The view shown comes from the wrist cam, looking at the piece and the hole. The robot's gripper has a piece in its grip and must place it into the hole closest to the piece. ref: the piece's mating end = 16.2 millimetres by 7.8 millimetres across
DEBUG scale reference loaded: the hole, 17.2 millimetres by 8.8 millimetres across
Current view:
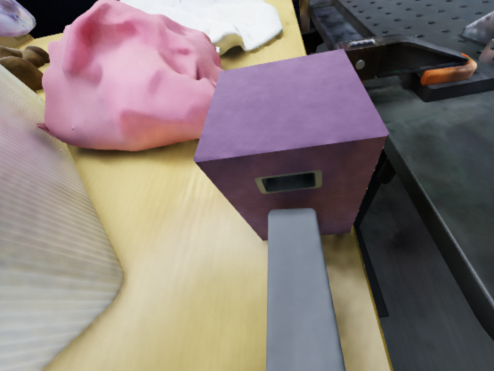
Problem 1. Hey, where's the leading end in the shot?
(291,212)
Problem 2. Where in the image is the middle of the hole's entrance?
(289,182)
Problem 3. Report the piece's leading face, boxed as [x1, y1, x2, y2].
[268, 204, 313, 220]
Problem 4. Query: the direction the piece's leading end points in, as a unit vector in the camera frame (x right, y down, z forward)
[-0.03, -0.68, 0.73]
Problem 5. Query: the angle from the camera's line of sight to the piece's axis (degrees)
58 degrees
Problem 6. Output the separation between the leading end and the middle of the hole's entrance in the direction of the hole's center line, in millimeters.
6 mm
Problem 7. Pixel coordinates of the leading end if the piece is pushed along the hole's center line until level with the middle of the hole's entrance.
(290,198)
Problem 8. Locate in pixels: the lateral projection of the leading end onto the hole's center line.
(290,198)
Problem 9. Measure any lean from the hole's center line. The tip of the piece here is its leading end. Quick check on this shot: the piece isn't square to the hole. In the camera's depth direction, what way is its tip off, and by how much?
Away from the camera, 10°
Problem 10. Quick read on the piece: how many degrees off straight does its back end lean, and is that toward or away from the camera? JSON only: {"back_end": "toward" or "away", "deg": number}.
{"back_end": "toward", "deg": 10}
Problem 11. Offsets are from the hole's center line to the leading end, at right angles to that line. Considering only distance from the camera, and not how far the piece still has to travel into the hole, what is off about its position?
It is too far from the camera
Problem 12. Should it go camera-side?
Yes.
